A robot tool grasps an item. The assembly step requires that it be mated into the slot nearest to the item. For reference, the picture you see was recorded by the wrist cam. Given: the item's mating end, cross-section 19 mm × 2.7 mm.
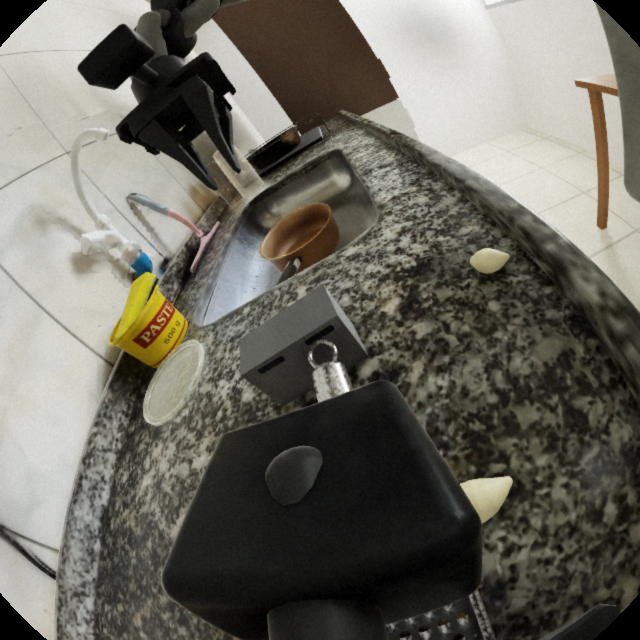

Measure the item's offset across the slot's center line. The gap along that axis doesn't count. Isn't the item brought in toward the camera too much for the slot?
No
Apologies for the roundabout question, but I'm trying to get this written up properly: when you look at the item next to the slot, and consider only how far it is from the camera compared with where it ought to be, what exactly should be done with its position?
Move it closer to the camera
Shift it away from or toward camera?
Toward
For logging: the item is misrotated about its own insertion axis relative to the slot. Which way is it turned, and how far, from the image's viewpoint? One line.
clockwise 13 degrees
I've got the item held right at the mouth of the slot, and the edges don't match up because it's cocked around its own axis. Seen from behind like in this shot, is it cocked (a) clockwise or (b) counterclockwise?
a
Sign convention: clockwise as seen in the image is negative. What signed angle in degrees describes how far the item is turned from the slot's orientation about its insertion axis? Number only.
-13
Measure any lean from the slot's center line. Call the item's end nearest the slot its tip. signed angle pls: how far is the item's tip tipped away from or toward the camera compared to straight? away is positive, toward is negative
-6°
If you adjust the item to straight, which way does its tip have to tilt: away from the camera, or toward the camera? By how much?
Away from the camera, 6 degrees
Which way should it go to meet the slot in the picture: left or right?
Right
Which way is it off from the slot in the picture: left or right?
Left
